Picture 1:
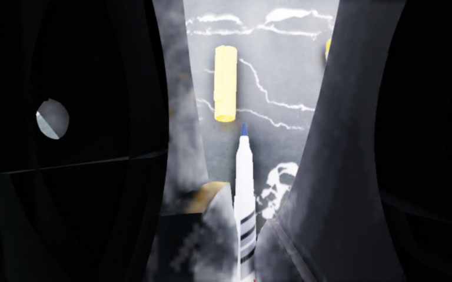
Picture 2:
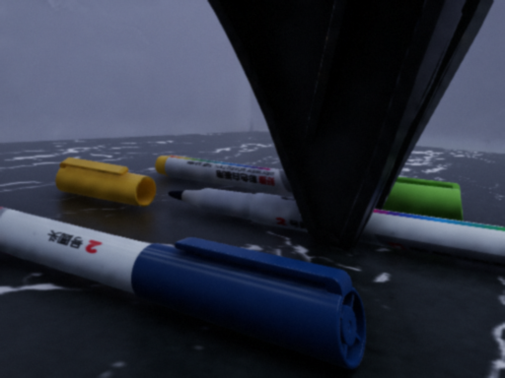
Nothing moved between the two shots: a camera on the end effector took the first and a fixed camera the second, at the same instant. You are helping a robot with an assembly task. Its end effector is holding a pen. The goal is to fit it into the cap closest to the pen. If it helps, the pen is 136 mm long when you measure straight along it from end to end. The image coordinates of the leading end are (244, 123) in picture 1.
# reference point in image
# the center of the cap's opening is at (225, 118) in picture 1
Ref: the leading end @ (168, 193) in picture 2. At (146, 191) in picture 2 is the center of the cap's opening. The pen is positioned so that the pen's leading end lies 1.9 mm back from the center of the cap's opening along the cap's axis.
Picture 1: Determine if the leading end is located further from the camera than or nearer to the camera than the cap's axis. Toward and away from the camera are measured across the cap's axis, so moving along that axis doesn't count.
further
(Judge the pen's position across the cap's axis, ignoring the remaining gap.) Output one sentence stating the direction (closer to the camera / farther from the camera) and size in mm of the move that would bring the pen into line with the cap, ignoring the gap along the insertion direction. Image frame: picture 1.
Move it 1 mm closer to the camera.
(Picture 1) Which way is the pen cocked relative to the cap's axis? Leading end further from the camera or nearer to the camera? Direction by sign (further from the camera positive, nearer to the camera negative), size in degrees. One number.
1
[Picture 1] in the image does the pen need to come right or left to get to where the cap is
left
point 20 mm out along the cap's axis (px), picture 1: (224, 156)
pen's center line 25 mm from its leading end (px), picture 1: (244, 171)
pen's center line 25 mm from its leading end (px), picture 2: (226, 202)
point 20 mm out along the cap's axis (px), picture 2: (192, 200)
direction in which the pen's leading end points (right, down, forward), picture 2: [-0.87, -0.12, 0.48]
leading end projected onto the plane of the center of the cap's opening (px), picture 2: (164, 192)
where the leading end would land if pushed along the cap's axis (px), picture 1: (244, 119)
